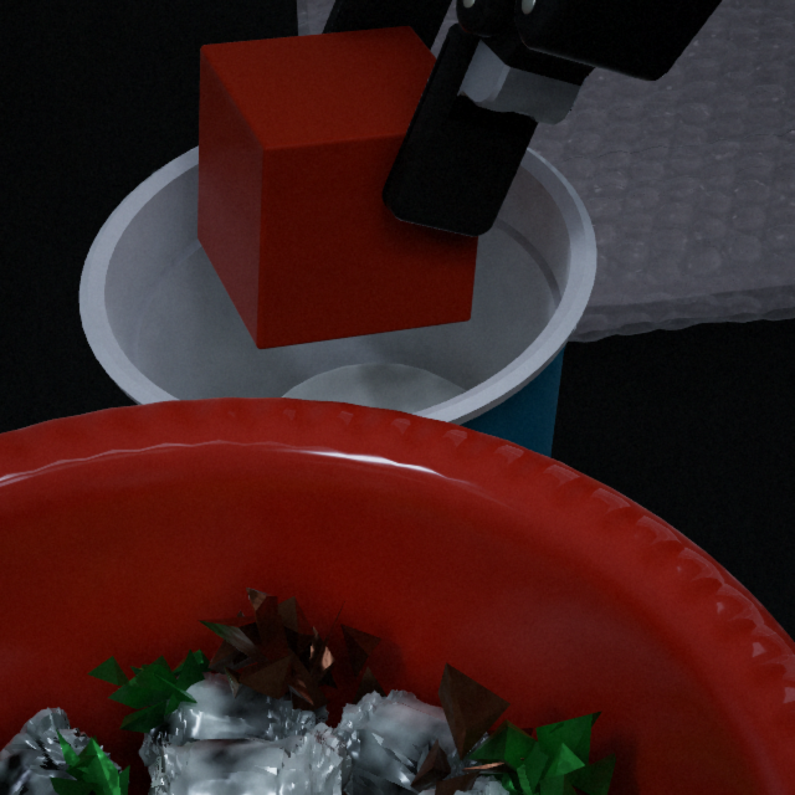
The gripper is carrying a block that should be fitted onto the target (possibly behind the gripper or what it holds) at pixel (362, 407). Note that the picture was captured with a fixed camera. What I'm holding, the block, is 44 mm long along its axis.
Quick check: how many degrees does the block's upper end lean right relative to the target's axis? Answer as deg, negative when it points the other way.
10
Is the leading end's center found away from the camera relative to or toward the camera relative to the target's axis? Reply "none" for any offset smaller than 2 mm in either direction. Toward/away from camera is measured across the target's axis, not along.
away
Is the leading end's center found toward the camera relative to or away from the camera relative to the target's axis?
away
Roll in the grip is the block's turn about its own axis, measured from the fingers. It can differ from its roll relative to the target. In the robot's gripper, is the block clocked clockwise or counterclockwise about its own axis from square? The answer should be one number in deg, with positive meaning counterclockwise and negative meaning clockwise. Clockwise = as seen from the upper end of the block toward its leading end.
-1
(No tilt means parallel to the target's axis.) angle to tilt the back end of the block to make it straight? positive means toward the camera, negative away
+9°
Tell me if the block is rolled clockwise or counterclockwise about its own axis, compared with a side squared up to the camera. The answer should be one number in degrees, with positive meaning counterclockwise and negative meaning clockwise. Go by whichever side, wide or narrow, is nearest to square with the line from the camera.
20
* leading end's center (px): (331, 279)
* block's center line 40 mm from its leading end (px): (340, 100)
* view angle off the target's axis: 46°
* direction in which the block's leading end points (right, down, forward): [-0.06, 0.83, 0.56]
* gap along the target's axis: 31.4 mm
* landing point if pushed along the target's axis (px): (347, 392)
